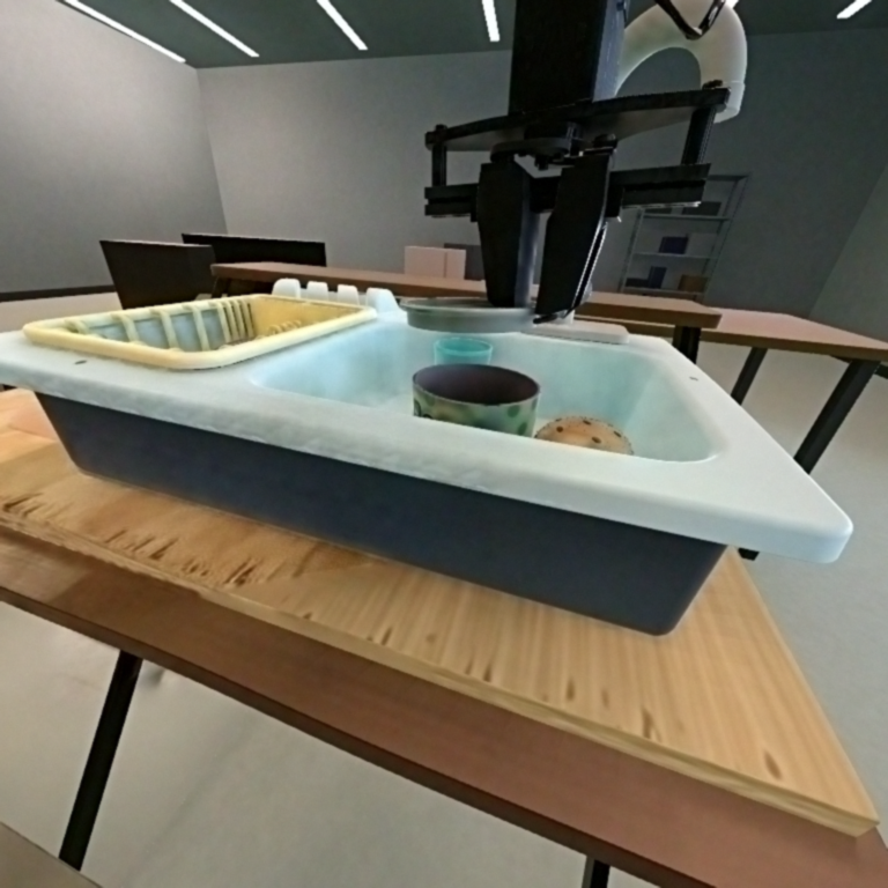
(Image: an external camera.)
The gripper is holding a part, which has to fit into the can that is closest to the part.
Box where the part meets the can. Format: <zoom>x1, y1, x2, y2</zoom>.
<zoom>380, 240, 610, 470</zoom>
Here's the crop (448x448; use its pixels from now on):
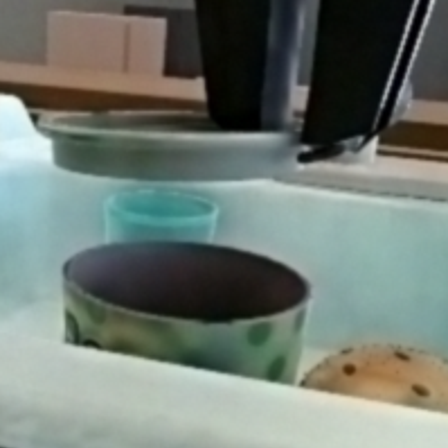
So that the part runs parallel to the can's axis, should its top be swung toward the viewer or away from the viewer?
toward
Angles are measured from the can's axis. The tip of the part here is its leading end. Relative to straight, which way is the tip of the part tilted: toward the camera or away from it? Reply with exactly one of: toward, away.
toward
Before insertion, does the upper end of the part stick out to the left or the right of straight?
left
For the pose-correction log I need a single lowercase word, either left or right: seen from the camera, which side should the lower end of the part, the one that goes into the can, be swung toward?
left
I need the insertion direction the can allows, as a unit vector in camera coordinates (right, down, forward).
[-0.06, 0.88, 0.48]
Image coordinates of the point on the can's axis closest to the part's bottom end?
(198, 165)
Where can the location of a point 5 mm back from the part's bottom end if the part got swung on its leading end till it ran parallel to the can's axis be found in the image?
(179, 140)
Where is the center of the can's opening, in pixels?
(186, 275)
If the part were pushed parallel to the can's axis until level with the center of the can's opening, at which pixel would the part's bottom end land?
(167, 273)
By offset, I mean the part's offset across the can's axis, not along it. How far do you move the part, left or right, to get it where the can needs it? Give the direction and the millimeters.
5.0 mm right
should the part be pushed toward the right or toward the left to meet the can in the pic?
toward the right
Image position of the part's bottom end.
(177, 163)
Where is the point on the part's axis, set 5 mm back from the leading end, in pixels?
(177, 140)
